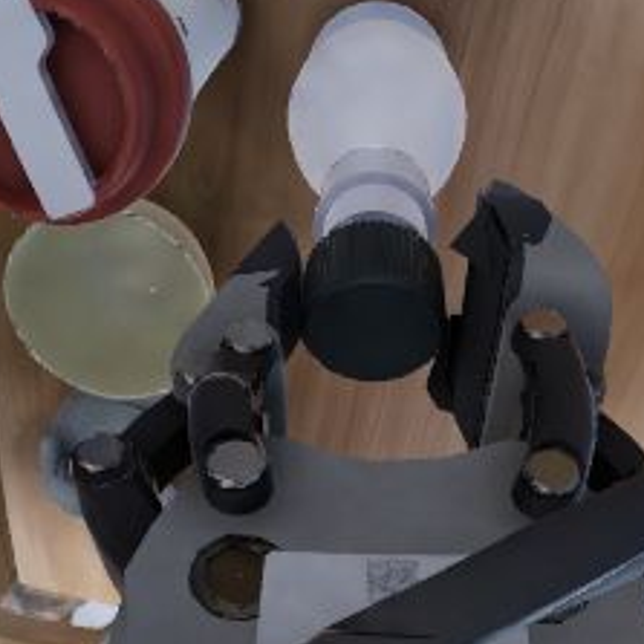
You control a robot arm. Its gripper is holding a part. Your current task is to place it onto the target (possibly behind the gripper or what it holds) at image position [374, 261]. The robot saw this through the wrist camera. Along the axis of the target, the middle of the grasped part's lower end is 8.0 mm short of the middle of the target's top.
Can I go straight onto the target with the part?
No. Tilt the part's rear end 11 degrees toward the camera, pivoting on its leading end. Then slide it straight on.
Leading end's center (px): [373, 276]
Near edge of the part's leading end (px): [374, 219]
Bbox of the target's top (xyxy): [319, 210, 429, 308]
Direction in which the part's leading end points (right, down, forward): [0.00, -0.66, 0.75]
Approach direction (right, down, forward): [0.00, -0.50, 0.87]
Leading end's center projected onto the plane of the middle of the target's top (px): [373, 260]
